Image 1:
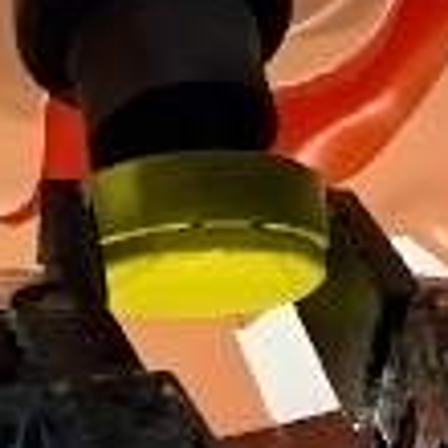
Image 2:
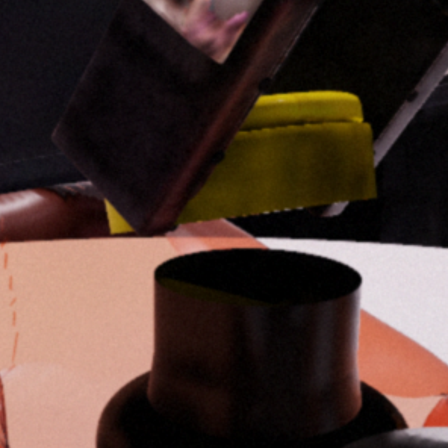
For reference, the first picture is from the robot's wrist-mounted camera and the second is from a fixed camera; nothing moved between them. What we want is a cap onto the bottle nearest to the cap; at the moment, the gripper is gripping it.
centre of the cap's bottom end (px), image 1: [198, 197]
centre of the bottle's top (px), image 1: [184, 143]
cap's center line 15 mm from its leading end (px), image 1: [202, 290]
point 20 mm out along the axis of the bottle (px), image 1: [208, 250]
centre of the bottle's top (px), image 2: [256, 274]
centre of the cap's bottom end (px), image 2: [241, 216]
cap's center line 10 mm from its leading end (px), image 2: [233, 149]
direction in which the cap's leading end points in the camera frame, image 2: [0.14, 0.99, 0.03]
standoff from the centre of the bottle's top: 9 mm
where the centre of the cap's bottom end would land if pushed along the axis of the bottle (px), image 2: [240, 272]
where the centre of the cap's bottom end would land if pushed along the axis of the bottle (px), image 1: [187, 151]

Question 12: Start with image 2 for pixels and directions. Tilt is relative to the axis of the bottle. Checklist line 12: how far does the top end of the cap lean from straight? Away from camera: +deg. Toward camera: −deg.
13°

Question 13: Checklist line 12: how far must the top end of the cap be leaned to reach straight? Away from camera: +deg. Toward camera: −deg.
-13°

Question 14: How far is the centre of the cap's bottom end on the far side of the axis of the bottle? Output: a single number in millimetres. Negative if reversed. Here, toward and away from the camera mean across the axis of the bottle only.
1

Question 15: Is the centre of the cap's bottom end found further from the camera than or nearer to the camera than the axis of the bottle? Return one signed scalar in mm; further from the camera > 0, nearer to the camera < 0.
1

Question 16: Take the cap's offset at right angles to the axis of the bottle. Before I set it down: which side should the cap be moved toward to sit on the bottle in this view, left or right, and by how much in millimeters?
Right, 2 millimeters

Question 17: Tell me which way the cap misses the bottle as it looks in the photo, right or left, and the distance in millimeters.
Left, 2 millimeters

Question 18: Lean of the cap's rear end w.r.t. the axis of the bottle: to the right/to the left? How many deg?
left, 9°

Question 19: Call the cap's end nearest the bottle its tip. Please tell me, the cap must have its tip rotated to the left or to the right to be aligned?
To the left.
